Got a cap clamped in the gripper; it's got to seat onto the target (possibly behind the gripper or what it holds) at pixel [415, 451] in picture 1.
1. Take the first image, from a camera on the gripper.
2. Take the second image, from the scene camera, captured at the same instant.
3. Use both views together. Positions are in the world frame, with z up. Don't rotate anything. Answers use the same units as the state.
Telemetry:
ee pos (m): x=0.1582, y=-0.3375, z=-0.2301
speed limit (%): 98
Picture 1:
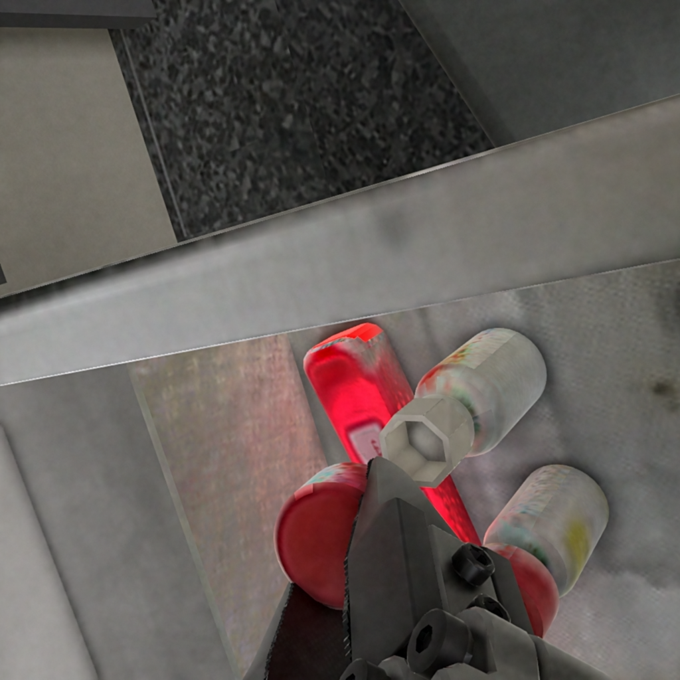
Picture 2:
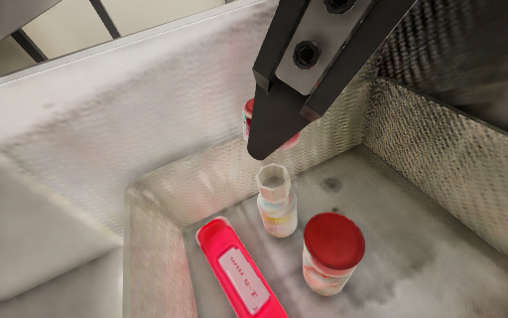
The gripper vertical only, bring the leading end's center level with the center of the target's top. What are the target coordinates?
x=0.1582, y=-0.3375, z=-0.2585
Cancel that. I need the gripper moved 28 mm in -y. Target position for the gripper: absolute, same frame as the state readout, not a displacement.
x=0.1582, y=-0.3655, z=-0.2301
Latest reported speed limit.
98%
